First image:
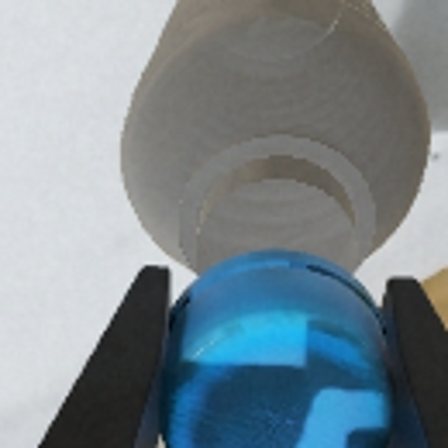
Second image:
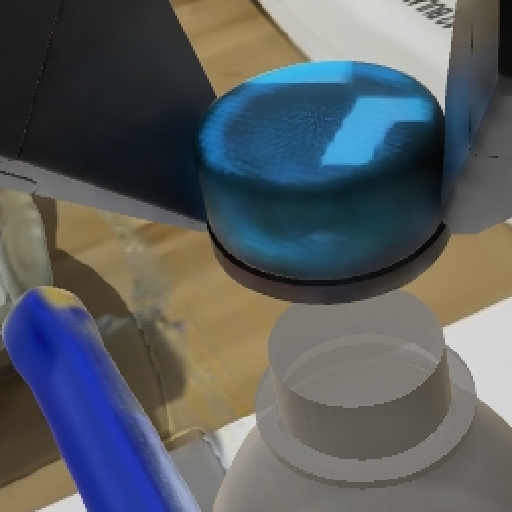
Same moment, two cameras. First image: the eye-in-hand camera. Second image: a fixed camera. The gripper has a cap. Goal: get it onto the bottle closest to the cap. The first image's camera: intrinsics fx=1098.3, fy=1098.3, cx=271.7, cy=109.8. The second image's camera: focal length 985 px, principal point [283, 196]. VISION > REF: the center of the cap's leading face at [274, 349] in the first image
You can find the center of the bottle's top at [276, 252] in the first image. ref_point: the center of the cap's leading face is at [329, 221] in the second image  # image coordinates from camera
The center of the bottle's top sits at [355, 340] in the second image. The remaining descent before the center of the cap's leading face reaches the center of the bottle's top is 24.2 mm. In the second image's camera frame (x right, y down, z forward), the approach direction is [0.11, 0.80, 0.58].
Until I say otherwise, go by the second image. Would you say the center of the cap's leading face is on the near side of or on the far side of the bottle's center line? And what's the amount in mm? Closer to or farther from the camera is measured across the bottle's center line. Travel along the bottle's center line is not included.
near side, 2.4 mm
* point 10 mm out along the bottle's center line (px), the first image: [279, 283]
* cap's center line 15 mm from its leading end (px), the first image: [279, 415]
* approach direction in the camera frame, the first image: [-0.04, -0.35, 0.94]
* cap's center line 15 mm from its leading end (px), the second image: [319, 126]
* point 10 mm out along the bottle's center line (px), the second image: [350, 289]
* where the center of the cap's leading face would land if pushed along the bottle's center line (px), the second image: [344, 353]
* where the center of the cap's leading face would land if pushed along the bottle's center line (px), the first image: [267, 267]

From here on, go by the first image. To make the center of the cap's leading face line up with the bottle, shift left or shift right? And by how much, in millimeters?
right, 1.6 mm

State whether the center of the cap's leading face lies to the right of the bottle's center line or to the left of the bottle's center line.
left
